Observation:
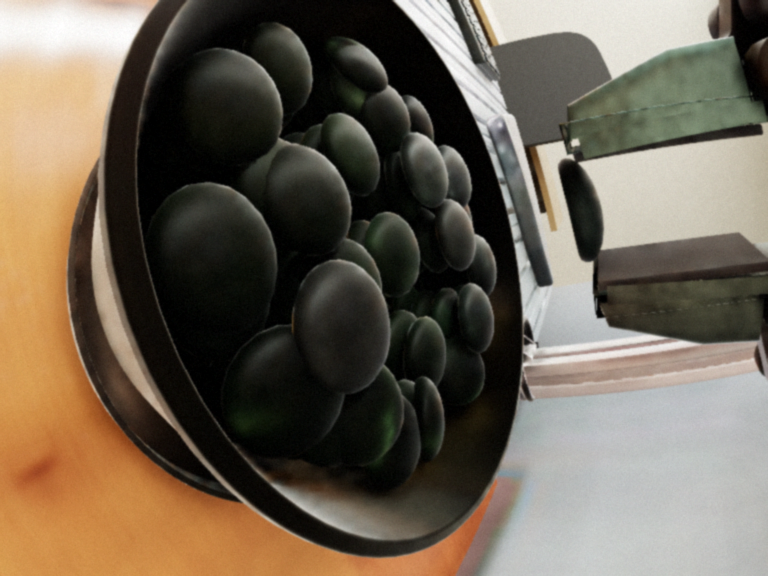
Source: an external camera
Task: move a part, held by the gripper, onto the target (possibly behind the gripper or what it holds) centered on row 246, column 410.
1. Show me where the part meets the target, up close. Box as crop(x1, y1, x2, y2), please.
crop(320, 20, 660, 360)
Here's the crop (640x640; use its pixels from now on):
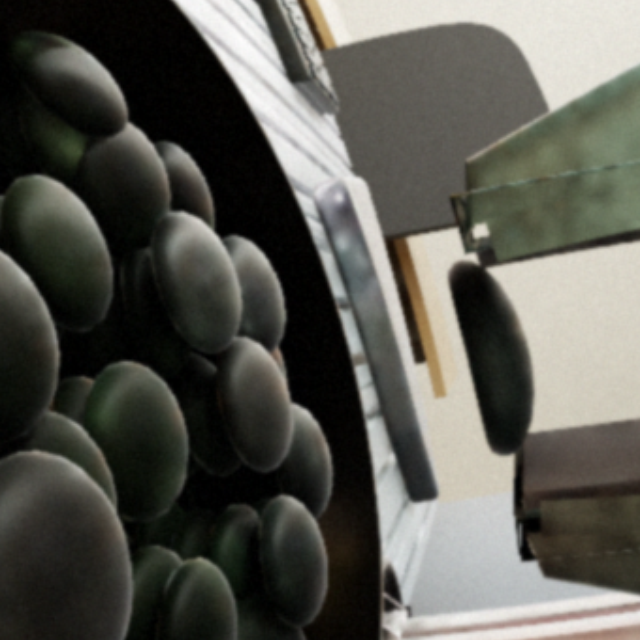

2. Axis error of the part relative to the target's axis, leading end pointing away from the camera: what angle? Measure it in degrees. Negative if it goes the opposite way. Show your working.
Leading end at (469, 361)
10 mm back along its center line: (557, 341)
If it were straight, that would be at (557, 342)
The difference has a component of 0.0 px away from the camera
At about 0.92 px/mm, that's 0.0 / 0.92 = 0.0 mm
Its back end leans asin(0.0 / 10) = 0° that way
Answer: 0

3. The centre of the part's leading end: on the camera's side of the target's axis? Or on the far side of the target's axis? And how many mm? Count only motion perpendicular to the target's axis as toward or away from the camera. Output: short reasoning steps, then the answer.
Leading end at (469, 361), target at (169, 426)
Gap along the axis ≈ 37.9 mm
Pushed straight on, it lands at (164, 430)
Its miss has a component of 6.0 px towards the camera
Scale that way ≈ 3.65 px/mm
Offset = 6.0 / 3.65 = 1.6 mm
Answer: Camera's side, 1.6 mm

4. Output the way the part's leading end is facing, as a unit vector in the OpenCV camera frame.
[-0.83, 0.17, 0.54]
